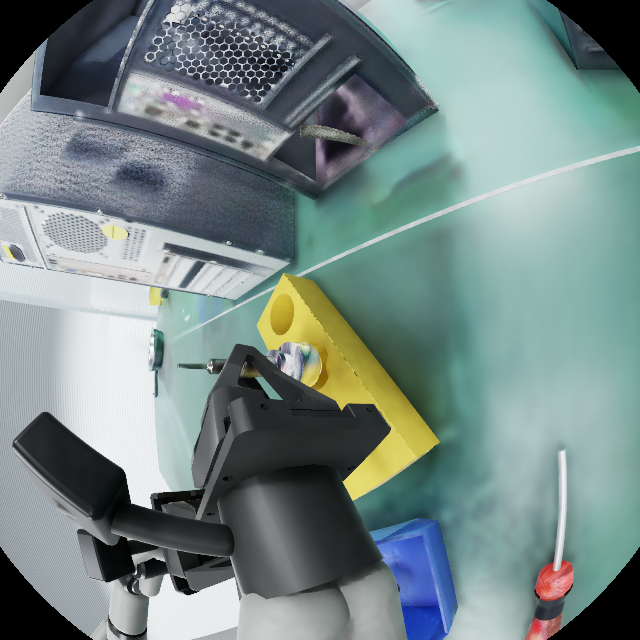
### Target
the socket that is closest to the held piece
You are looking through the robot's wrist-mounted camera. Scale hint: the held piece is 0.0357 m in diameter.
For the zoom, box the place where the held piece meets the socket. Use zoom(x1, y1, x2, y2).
zoom(160, 250, 390, 480)
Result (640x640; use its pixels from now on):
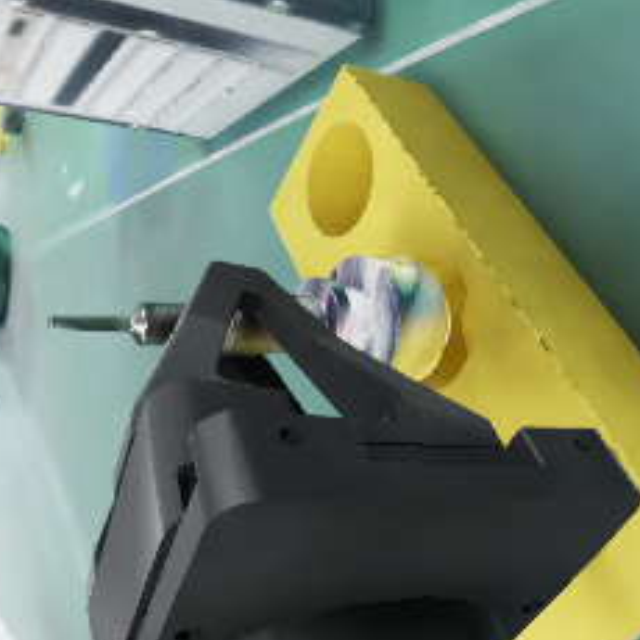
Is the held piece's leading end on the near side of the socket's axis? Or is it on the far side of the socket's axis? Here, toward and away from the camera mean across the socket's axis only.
near side
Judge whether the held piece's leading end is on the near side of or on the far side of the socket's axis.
near side
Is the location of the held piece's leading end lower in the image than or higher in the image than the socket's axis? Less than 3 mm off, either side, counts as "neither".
neither
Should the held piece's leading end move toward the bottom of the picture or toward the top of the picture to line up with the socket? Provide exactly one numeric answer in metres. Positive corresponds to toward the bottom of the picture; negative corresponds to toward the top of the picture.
0.0009
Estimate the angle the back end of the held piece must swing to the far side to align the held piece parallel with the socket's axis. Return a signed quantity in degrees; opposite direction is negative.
1
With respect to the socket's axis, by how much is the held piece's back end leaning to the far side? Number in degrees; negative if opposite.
-1
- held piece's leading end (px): (420, 319)
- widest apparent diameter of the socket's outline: 140 px
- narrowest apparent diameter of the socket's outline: 92 px
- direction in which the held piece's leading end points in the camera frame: [0.72, 0.09, 0.69]
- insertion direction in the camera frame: [0.74, 0.11, 0.67]
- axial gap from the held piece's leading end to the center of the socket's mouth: 0.0050 m
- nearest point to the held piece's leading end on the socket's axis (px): (411, 322)
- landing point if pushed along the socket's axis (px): (433, 319)
